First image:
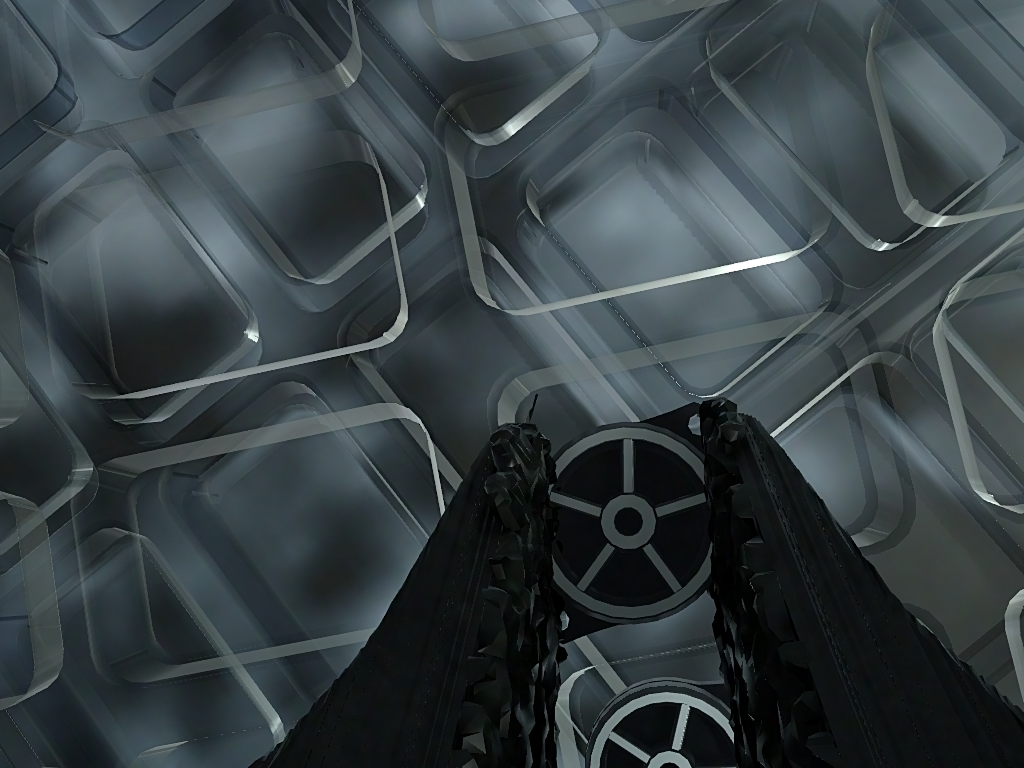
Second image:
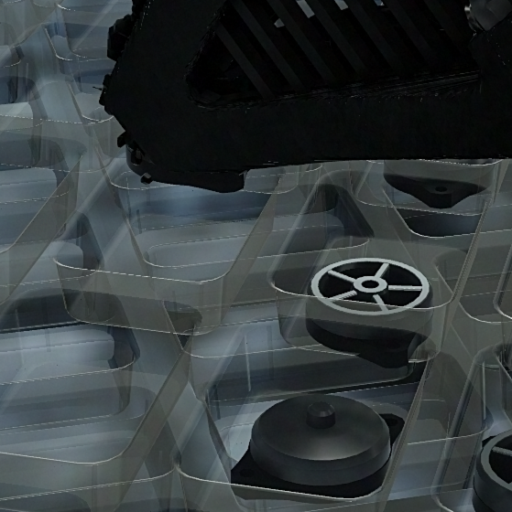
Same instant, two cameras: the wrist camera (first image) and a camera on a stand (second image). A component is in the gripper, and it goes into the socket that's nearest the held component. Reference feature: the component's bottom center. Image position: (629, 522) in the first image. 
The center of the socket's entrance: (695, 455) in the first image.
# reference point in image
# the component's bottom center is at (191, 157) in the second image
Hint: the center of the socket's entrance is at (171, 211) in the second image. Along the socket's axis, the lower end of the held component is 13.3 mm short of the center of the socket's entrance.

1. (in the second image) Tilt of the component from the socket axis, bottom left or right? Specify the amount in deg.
0 deg
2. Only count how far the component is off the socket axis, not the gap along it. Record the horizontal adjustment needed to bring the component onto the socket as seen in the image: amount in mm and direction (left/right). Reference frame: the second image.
3.2 mm left
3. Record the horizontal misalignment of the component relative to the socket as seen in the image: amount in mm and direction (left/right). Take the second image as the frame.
3.2 mm right
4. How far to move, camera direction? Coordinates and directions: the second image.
9.7 mm away from the camera.
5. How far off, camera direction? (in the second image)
9.7 mm too close to the camera.
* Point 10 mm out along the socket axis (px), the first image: (699, 449)
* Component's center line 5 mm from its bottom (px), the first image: (628, 521)
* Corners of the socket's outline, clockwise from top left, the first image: (485, 376), (859, 297), (918, 538), (530, 612)
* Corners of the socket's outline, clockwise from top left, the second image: (128, 147), (287, 164), (219, 283), (43, 262)
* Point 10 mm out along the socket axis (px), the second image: (169, 151)
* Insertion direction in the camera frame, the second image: [-0.01, 0.86, 0.52]
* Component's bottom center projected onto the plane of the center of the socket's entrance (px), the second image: (193, 239)
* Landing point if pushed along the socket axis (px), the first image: (631, 522)
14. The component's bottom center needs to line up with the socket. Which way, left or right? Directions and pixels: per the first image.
Right
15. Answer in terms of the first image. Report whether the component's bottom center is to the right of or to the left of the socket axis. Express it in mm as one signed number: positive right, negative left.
-7.1
